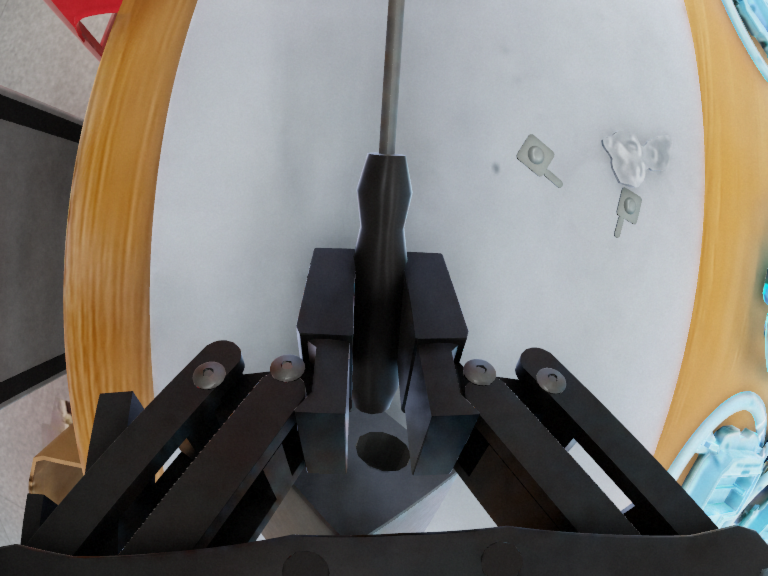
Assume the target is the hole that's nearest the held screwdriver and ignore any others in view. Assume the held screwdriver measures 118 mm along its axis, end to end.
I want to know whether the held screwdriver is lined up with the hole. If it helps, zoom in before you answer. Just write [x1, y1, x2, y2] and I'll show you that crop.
[210, 250, 500, 540]
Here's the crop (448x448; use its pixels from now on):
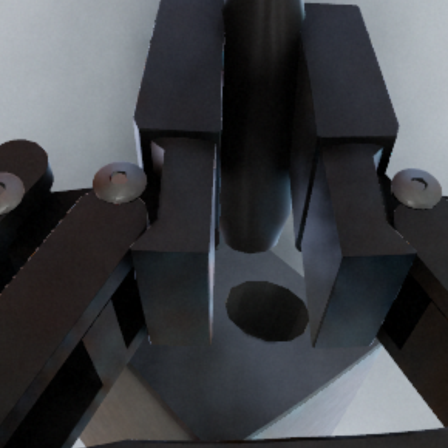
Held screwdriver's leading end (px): (250, 239)
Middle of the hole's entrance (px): (267, 309)
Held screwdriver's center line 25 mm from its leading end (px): (259, 74)
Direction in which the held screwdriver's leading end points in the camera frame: [-0.06, 0.91, 0.42]
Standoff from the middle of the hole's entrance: 11.0 mm
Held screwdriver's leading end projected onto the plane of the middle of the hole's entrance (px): (232, 295)
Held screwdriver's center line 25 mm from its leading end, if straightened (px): (300, 73)
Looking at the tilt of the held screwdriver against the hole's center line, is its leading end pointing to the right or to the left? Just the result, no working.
Right
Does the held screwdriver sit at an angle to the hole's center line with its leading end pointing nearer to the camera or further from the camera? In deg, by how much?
Further, 7°
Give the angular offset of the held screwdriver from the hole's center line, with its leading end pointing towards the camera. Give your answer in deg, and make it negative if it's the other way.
-7
